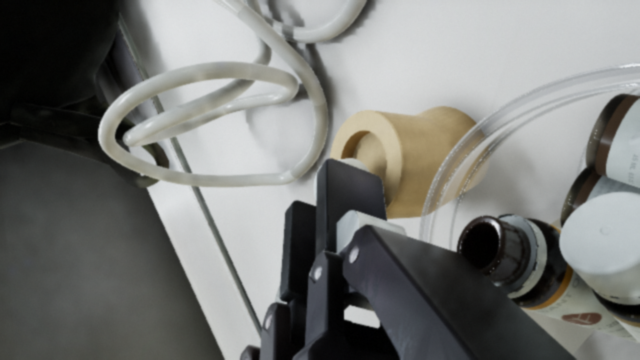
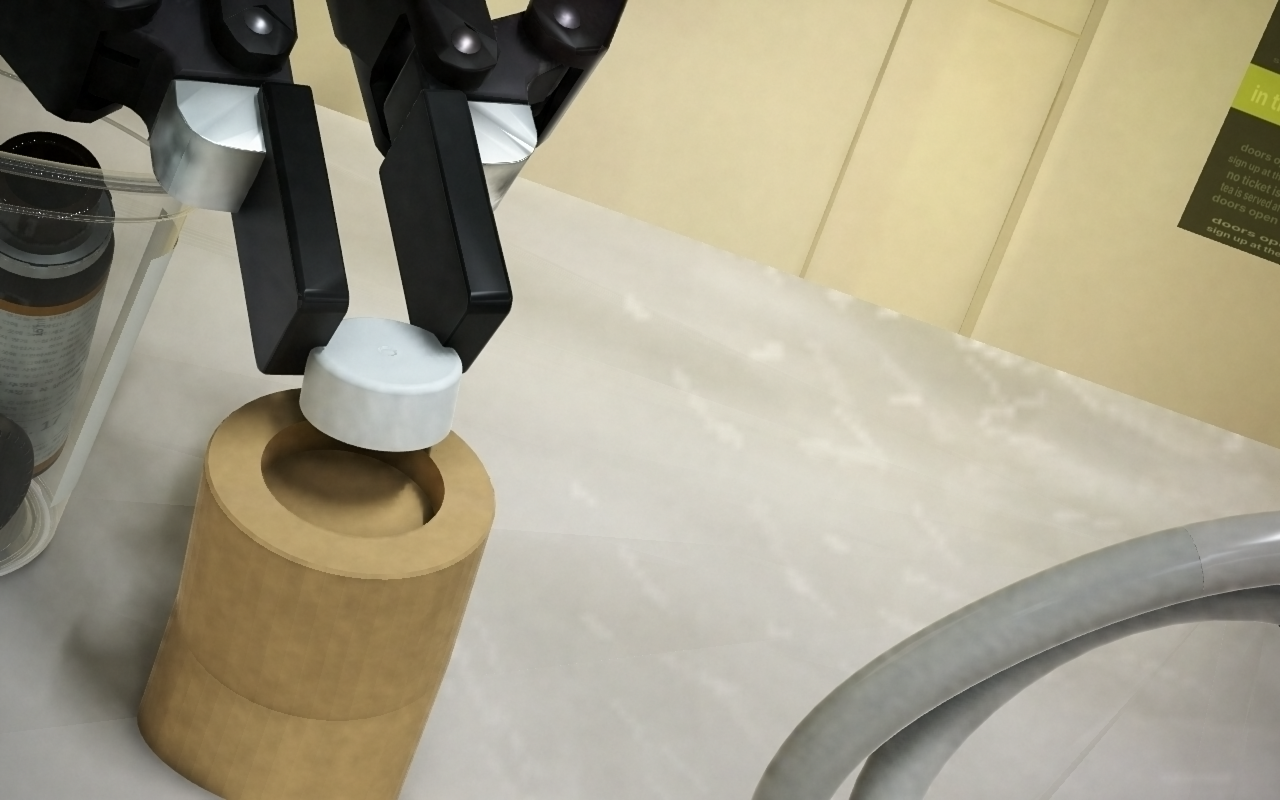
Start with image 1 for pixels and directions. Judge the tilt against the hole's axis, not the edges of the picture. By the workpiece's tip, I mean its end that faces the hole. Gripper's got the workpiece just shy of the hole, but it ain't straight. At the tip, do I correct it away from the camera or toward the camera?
Toward

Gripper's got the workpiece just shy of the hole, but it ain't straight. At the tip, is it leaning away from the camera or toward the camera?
Away

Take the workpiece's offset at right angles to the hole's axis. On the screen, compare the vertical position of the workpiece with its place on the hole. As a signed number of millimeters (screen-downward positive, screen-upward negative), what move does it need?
-8.4 mm

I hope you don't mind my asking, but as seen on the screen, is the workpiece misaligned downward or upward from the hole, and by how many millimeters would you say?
Downward, 8.4 mm

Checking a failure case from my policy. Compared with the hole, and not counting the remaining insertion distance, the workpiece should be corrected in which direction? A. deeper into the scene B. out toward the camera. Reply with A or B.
A

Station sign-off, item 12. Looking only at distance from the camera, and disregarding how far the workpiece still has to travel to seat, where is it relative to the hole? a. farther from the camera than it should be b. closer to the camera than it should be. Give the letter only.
b

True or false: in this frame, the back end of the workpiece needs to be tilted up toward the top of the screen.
True

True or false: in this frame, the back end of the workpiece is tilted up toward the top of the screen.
False

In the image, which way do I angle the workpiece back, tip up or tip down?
Tip down
